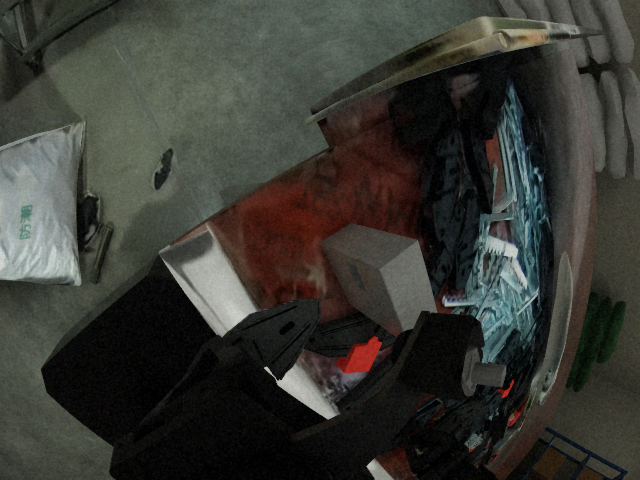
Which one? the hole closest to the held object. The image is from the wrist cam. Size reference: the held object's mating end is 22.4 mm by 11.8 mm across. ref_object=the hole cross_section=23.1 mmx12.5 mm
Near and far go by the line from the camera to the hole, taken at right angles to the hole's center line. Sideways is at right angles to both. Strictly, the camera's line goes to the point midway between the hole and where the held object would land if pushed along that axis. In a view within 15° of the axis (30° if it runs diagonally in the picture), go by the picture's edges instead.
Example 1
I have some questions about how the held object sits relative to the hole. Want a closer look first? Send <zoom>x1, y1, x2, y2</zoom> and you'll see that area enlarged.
<zoom>180, 210, 400, 430</zoom>
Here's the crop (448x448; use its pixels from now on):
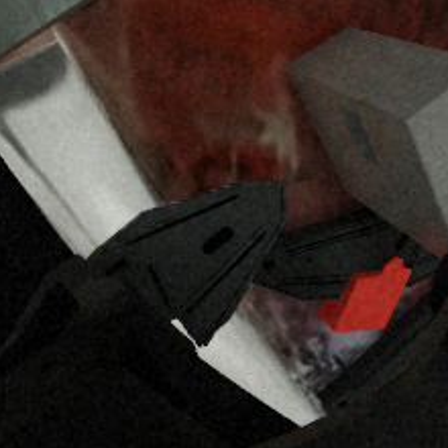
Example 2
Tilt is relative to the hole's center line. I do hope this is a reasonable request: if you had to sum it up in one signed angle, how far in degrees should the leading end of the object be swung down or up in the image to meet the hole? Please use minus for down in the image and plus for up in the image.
-7°
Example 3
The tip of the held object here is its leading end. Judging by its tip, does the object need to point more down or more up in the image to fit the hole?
down
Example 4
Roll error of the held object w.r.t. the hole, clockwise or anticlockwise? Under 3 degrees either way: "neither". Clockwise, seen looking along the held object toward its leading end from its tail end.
Anticlockwise
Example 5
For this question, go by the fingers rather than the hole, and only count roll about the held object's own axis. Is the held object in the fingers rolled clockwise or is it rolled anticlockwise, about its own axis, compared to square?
Anticlockwise
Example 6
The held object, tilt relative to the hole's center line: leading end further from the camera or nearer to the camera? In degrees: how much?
Further, 8 degrees
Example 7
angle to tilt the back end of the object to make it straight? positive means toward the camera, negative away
-8°
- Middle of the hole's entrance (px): [359, 135]
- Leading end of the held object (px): [279, 184]
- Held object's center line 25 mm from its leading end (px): [225, 233]
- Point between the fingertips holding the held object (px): [100, 301]
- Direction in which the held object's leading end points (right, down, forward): [0.71, -0.57, 0.42]
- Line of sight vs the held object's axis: 73 degrees
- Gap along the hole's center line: 31.5 mm
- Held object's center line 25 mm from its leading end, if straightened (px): [218, 225]
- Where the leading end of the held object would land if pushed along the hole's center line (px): [353, 133]
